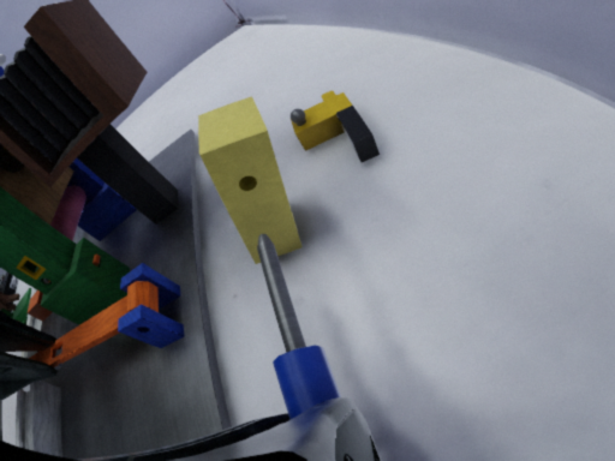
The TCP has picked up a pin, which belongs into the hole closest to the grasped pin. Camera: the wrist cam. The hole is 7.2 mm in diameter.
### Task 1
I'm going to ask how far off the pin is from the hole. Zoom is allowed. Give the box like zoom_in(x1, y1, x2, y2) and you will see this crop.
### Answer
zoom_in(110, 130, 330, 350)
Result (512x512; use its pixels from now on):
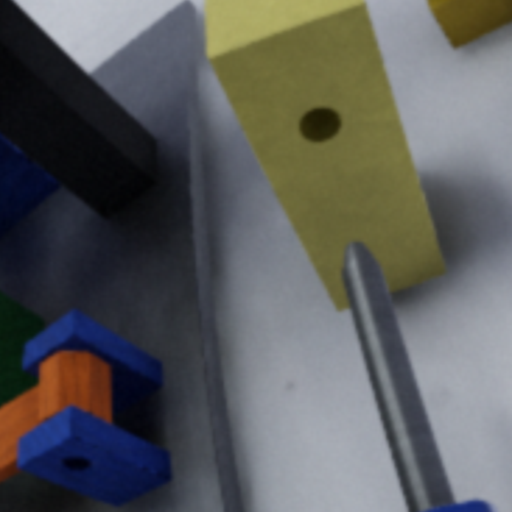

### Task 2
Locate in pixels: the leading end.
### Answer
(354, 245)

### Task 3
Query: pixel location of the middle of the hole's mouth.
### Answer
(320, 124)

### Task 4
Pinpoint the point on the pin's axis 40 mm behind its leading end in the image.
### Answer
(428, 496)

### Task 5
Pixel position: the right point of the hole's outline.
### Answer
(340, 119)

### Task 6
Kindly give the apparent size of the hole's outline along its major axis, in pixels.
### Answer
43 px

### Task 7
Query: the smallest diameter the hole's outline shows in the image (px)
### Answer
34 px

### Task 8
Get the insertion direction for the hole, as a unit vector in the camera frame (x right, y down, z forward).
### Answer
[-0.30, -0.69, 0.65]

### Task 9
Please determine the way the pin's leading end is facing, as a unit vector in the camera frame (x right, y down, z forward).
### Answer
[-0.30, -0.78, 0.55]

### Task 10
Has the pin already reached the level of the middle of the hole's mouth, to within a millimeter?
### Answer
No

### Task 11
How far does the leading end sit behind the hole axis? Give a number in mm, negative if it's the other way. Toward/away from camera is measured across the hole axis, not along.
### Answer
+6.1

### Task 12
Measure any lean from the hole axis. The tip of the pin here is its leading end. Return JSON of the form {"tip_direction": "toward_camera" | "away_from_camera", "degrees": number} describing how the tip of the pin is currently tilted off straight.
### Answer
{"tip_direction": "toward_camera", "degrees": 7.4}

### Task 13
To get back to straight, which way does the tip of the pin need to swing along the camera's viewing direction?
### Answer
Away from the camera

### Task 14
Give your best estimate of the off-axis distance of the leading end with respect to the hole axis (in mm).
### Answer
6.1 mm
